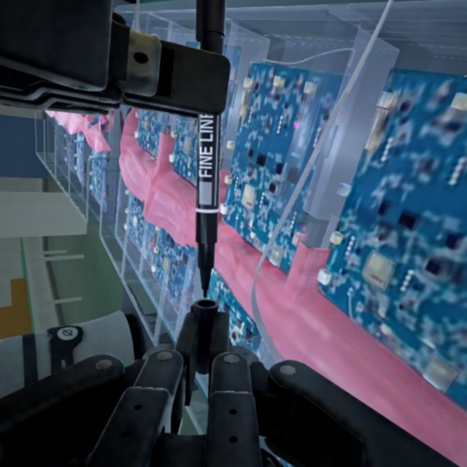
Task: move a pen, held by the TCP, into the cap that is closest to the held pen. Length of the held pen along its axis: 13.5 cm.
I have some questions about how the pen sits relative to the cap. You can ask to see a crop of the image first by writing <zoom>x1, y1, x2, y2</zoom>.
<zoom>150, 220, 250, 320</zoom>
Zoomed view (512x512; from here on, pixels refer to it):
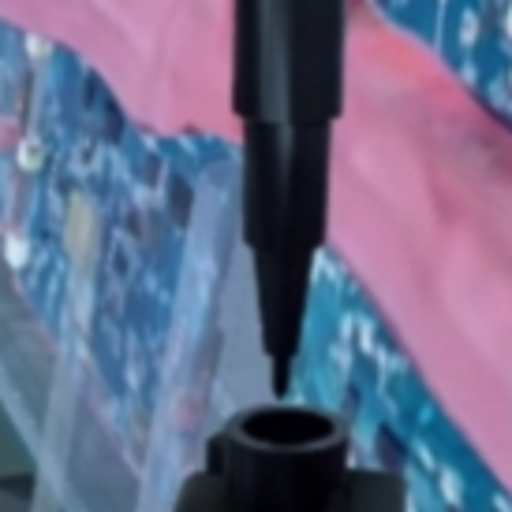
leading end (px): (279, 399)
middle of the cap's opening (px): (287, 427)
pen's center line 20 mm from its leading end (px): (286, 183)
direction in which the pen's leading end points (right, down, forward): [-0.04, 0.98, 0.21]
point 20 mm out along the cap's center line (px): (294, 207)
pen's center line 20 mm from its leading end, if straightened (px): (286, 183)
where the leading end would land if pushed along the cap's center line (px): (279, 407)
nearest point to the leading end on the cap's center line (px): (288, 419)
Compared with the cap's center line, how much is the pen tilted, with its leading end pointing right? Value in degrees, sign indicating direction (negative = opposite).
0
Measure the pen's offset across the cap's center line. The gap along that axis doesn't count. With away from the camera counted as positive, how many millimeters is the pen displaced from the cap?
4.4 mm
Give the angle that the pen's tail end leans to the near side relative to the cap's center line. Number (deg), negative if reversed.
0
